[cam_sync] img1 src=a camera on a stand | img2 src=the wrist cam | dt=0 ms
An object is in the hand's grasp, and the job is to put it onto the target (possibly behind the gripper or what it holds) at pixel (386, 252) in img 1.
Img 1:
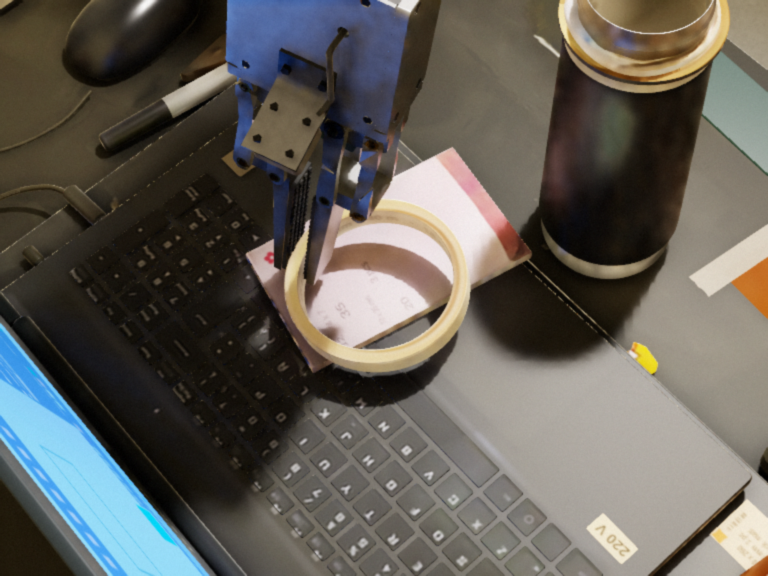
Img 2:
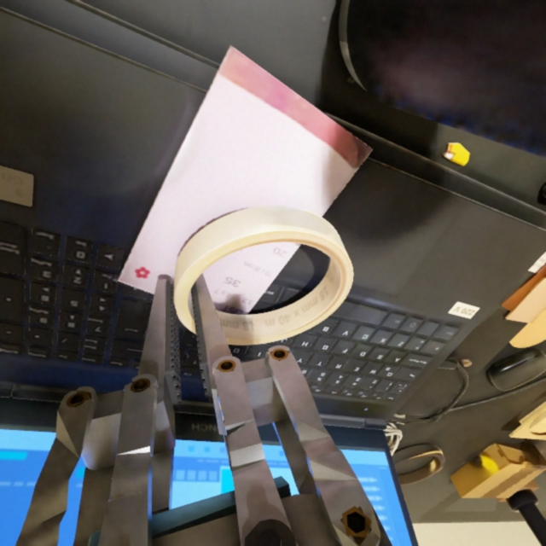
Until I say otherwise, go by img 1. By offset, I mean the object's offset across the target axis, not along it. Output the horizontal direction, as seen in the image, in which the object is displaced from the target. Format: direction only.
left
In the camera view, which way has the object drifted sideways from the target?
To the left
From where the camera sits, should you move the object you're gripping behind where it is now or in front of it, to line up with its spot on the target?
Behind
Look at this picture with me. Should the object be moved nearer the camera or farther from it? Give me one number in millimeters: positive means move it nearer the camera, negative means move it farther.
-30.1 mm
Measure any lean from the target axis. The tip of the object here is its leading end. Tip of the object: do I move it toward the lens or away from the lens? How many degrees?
Toward the lens, 10°
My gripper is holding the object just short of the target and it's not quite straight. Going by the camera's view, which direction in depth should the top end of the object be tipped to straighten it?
Away from the camera
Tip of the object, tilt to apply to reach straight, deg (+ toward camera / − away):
10°
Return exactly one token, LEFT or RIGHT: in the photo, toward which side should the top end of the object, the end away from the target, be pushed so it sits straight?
RIGHT
